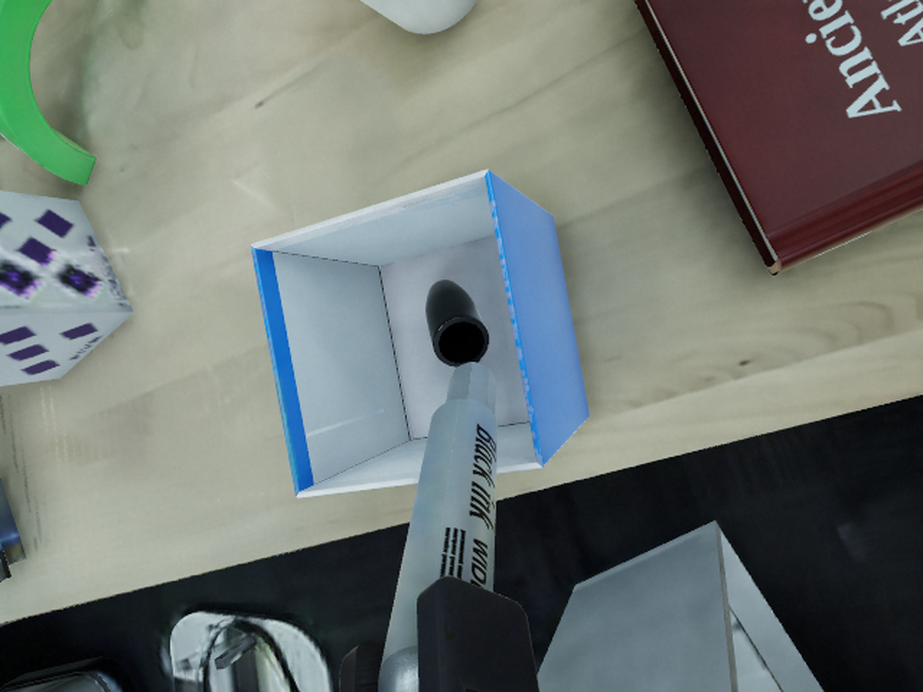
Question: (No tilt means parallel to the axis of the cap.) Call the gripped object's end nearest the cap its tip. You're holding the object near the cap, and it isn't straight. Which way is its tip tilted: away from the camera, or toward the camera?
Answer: away

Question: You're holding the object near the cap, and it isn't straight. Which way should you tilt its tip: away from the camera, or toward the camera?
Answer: toward

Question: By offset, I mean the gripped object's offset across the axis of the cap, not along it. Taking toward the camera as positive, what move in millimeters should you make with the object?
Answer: 1.6 mm

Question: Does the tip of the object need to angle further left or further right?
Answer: Further left

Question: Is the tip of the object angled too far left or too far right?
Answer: Too far right
